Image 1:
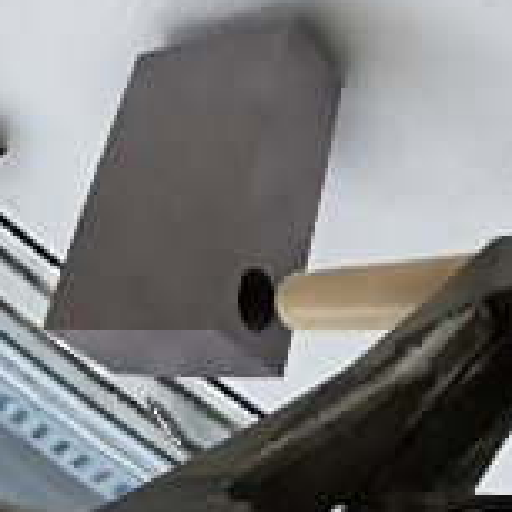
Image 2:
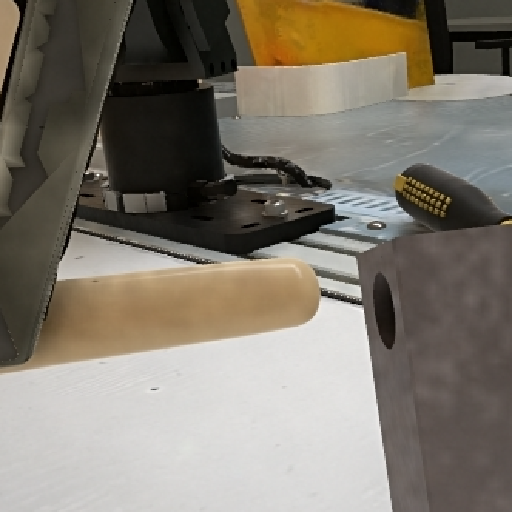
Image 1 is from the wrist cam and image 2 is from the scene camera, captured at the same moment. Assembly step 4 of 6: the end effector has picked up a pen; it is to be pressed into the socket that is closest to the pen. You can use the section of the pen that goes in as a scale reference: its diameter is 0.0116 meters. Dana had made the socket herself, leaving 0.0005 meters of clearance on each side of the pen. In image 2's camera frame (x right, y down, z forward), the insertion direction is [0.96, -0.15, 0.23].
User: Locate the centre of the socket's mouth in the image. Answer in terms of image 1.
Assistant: [256, 300]
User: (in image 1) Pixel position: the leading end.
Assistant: [283, 302]
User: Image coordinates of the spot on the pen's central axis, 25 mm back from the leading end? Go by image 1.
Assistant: [412, 294]
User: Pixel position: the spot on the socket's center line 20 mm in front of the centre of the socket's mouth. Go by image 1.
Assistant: [349, 295]
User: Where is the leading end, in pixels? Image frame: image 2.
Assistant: [318, 288]
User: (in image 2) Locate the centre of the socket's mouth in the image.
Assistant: [384, 310]
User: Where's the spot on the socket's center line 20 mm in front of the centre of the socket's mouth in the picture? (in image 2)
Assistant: [260, 328]
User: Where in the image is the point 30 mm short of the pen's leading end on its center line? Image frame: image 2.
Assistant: [110, 316]
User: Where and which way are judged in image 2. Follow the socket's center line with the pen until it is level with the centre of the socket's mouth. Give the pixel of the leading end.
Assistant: [392, 279]
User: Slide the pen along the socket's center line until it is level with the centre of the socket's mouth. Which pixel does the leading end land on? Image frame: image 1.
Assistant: [229, 305]
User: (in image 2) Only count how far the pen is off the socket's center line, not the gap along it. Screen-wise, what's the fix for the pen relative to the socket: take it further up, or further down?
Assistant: Take it further down on the screen.
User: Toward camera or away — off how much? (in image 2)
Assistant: 7.4 mm toward the camera.
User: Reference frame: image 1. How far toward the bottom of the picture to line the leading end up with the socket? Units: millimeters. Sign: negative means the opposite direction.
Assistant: -0.7
